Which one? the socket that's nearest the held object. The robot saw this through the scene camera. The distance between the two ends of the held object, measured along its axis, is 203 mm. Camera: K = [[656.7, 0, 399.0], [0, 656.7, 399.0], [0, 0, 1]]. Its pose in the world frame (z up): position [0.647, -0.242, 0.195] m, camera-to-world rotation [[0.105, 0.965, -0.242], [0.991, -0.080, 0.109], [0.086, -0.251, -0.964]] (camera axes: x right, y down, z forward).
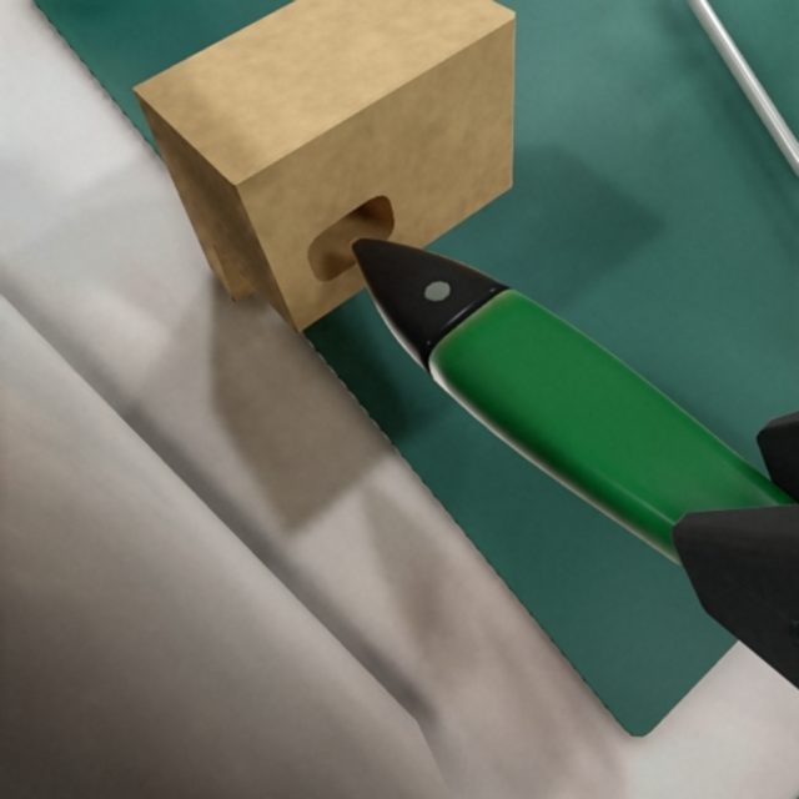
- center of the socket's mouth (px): [352, 239]
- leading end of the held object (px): [355, 245]
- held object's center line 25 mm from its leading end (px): [429, 301]
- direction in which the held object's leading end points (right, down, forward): [-0.60, -0.56, 0.57]
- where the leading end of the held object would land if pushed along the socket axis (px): [351, 241]
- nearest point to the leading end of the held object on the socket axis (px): [356, 242]
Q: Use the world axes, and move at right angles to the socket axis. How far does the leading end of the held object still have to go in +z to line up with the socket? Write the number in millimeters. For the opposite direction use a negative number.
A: 0.3
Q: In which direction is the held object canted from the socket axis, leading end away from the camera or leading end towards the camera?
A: away
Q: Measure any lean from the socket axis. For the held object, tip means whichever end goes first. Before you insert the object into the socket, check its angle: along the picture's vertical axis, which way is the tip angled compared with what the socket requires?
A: Down
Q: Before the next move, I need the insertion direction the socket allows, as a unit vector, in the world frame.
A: [-0.79, -0.51, -0.36]
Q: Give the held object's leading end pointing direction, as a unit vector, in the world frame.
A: [-0.74, -0.49, -0.46]
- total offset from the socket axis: 0.6 mm
